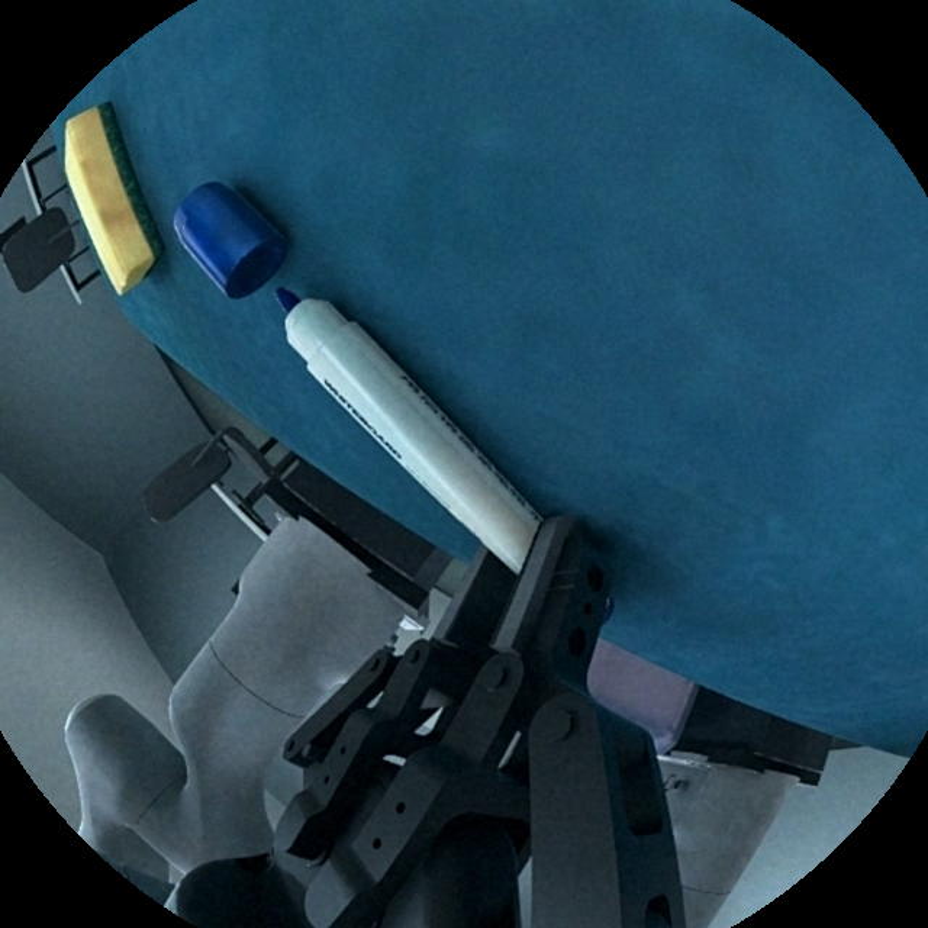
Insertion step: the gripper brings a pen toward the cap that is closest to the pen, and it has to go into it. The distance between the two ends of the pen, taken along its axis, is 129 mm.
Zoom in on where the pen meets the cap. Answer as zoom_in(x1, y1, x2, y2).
zoom_in(190, 220, 340, 370)
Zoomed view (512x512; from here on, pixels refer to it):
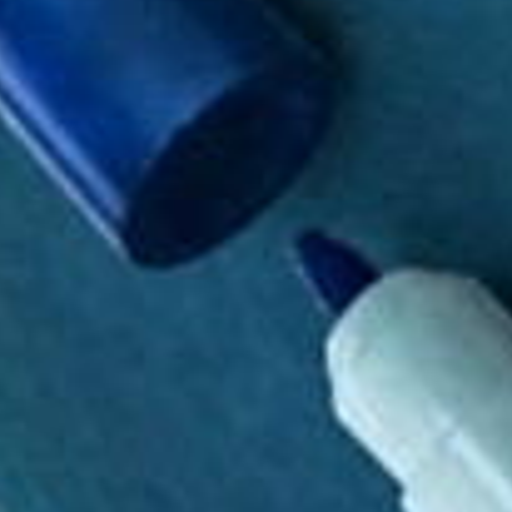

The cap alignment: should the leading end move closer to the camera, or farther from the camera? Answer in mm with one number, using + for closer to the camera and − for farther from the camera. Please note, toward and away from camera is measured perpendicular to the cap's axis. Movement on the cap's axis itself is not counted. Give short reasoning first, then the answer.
Leading end at (302, 238), cap at (234, 169)
Gap along the axis ≈ 7.1 mm
Pushed straight in, it lands at (245, 177)
Its miss has a component of 13.8 px farther from the camera
Scale that way ≈ 6.0 px/mm
Offset = 13.8 / 6.0 = 2.3 mm
Answer: 2.3
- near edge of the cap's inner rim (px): (203, 136)
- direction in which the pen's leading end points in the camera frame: [-0.67, -0.69, -0.26]
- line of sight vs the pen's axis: 66°
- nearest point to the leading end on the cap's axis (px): (292, 231)
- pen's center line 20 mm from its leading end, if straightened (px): (482, 428)
